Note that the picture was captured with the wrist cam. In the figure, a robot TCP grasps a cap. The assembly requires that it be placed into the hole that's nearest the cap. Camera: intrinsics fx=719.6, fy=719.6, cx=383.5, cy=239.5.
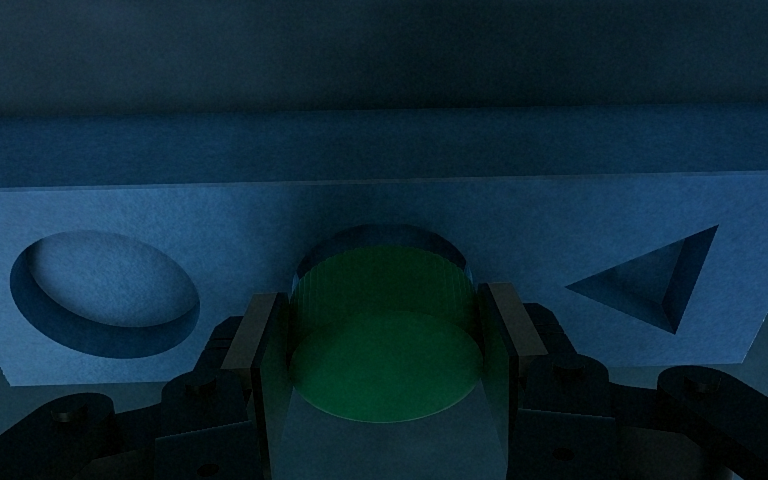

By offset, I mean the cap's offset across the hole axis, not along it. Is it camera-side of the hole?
Yes.
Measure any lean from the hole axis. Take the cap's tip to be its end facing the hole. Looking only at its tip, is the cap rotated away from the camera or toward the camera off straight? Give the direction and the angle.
Toward the camera, 4°
